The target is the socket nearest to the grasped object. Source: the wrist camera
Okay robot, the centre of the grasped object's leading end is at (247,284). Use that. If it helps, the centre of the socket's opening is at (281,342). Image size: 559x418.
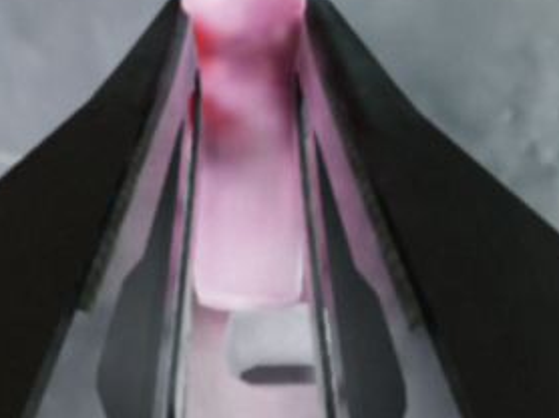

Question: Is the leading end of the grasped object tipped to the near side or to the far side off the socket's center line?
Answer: Near side
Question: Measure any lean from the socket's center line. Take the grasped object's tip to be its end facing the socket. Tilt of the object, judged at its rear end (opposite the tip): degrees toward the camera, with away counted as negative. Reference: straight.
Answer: -13.2°
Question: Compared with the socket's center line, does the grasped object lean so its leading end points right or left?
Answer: Left
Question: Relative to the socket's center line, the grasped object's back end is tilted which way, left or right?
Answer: Right
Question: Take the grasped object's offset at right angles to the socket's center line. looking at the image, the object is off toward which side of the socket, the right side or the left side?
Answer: the left side
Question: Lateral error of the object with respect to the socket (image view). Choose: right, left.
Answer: Left
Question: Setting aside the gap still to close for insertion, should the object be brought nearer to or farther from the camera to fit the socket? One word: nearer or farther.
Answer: nearer
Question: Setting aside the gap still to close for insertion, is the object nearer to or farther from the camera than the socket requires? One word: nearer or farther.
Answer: farther
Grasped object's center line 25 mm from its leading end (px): (245,182)
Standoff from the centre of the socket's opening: 5.4 mm
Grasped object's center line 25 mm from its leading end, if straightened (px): (237,212)
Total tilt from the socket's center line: 14.0°
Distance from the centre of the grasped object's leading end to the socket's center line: 9.3 mm
